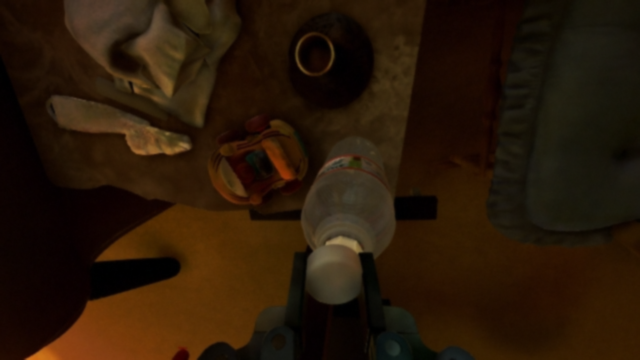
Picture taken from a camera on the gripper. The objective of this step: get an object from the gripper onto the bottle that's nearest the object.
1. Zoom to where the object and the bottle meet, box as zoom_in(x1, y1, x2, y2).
zoom_in(300, 190, 410, 300)
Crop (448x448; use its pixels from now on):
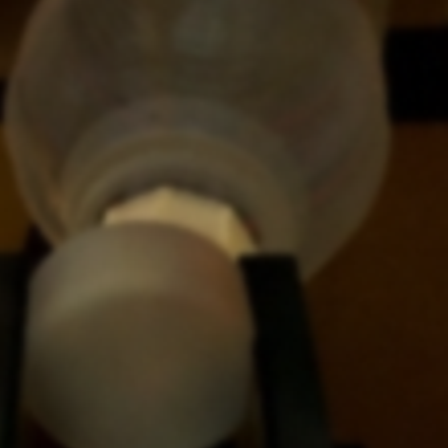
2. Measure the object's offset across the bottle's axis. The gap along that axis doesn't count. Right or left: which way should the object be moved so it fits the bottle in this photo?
right
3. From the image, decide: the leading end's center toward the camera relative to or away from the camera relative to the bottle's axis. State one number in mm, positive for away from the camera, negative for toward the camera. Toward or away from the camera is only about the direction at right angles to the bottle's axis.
-0.9
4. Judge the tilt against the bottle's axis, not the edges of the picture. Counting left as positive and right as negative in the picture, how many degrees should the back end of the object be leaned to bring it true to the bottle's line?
8°
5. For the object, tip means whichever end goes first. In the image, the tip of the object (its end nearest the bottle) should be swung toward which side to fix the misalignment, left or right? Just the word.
right
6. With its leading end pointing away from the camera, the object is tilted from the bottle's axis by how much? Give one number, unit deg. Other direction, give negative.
0
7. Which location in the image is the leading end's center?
(137, 315)
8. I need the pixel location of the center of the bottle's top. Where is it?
(170, 295)
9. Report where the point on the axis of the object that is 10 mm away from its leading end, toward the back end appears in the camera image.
(140, 376)
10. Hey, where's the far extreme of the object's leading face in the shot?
(125, 404)
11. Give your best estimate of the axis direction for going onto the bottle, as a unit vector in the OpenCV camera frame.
[0.16, -0.35, 0.92]
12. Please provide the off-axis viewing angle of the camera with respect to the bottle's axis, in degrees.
39°
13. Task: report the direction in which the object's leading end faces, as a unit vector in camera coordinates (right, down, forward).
[0.02, -0.37, 0.93]
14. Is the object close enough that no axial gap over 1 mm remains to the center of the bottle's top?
no
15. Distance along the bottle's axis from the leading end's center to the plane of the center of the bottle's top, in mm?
5.9 mm
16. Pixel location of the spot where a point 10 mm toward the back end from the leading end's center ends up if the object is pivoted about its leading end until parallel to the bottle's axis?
(127, 374)
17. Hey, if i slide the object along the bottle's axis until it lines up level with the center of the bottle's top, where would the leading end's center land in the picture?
(142, 284)
